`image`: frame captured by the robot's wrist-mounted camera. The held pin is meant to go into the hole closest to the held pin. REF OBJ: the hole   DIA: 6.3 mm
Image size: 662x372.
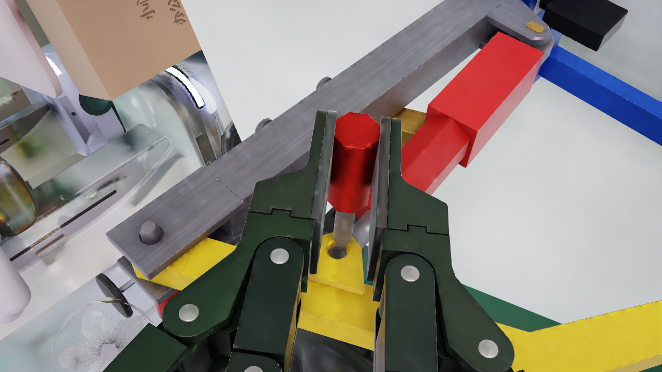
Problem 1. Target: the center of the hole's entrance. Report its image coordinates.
[337, 249]
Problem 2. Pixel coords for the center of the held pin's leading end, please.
[341, 241]
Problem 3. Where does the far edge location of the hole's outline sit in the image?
[338, 241]
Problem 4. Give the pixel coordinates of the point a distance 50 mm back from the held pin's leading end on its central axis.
[354, 144]
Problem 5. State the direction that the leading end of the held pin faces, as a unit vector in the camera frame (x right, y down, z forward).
[-0.05, 0.58, 0.81]
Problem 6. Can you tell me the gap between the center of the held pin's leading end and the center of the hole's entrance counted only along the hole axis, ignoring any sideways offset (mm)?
2.3 mm
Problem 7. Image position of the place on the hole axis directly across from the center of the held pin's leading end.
[338, 245]
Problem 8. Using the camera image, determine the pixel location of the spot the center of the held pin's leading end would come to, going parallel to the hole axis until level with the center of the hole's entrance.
[341, 245]
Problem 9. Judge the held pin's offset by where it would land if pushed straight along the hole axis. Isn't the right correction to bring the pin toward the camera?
Yes
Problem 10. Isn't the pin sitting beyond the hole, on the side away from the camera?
Yes
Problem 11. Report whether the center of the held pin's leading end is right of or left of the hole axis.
Right
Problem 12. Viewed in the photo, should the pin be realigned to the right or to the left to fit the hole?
Left
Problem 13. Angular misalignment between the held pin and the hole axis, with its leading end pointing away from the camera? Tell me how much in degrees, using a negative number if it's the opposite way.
4
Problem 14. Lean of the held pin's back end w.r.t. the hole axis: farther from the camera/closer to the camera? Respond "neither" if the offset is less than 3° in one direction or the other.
Closer
